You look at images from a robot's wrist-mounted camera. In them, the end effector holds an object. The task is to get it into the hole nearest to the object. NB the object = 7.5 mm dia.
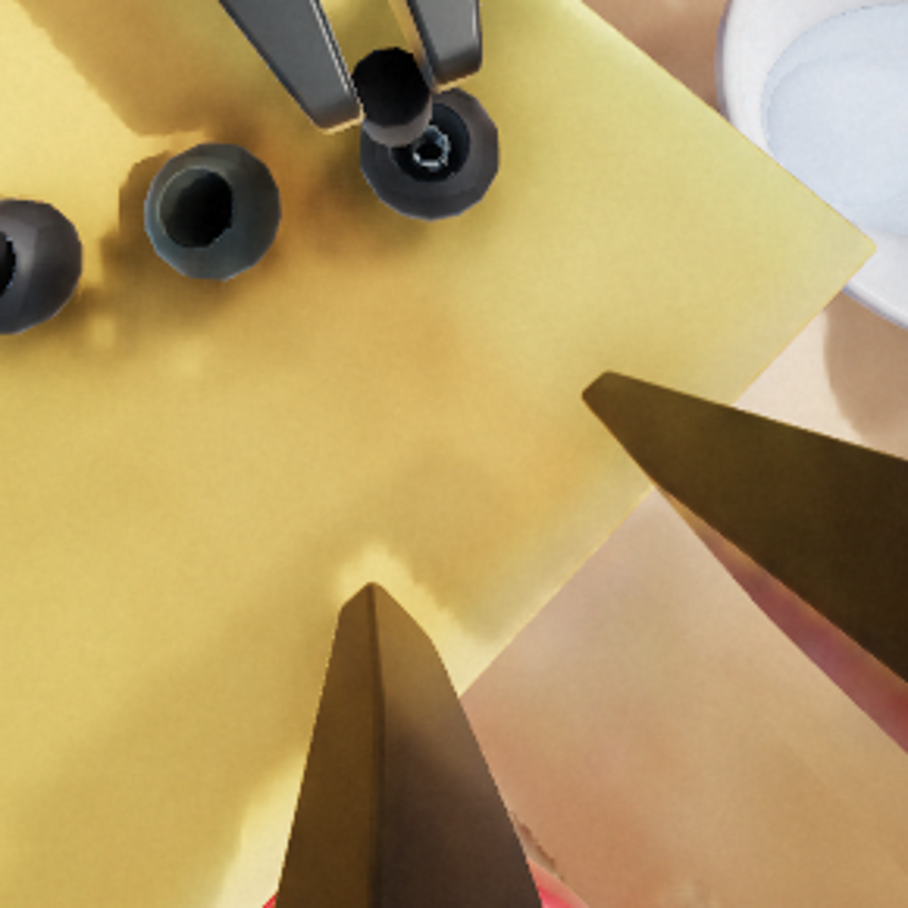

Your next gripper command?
Shift the object 3.5 mm right and 2.2 mm toward the bottom of the picture. Then push it straight in.
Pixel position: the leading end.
[395, 112]
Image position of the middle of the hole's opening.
[428, 141]
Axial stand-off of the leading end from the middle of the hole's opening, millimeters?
Can't tell exactly when looking along the axis: probably 0 to 11 mm. A look from the side would help.
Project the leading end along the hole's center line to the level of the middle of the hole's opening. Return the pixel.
[398, 124]
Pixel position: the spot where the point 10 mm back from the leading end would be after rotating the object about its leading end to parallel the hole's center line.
[390, 93]
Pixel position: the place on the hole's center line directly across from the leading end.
[428, 131]
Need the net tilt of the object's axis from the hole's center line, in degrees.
1
